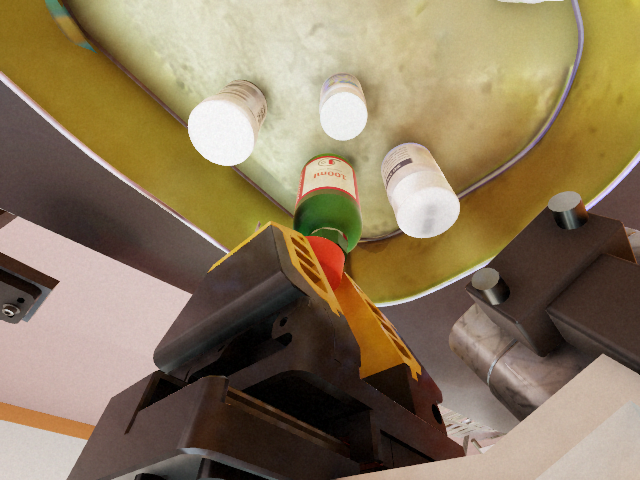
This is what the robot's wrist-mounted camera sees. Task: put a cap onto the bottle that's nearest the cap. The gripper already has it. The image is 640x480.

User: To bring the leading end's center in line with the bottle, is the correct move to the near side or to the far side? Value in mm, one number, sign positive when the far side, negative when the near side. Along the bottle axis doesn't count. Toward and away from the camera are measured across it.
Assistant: +6.0
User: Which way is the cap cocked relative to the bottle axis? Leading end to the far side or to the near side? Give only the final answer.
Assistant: near side
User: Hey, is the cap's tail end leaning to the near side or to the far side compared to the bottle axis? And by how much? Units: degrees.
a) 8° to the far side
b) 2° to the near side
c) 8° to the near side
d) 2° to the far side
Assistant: a
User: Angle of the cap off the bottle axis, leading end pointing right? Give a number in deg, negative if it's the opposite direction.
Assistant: +9
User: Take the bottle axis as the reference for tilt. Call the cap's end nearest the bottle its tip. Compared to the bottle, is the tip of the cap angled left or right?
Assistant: Right.
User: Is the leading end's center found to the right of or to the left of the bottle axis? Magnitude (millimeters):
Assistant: left, 4.6 mm
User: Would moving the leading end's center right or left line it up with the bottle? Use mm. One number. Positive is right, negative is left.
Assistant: +4.6
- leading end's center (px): [317, 255]
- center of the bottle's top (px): [326, 257]
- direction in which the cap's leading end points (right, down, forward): [0.19, -0.71, 0.68]
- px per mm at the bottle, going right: 1.9
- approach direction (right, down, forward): [0.03, -0.63, 0.78]
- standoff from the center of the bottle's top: 4.8 mm
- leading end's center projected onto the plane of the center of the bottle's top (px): [317, 248]
